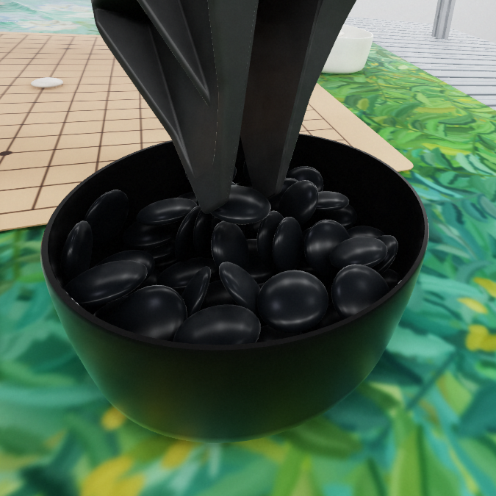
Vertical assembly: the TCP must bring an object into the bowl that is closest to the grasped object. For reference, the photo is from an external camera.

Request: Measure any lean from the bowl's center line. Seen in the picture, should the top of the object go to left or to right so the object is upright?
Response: left

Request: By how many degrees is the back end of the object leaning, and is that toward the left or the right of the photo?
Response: 10°, toward the right.

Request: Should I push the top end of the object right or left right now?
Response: Left

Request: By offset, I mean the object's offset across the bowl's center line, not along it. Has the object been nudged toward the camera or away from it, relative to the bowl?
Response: Toward it

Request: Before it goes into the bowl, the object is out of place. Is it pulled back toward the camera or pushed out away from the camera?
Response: Pulled back

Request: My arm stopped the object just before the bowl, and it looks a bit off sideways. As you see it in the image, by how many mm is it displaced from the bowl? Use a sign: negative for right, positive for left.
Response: +7.6 mm

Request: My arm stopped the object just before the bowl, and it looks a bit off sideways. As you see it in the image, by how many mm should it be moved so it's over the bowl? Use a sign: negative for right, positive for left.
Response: -7.6 mm
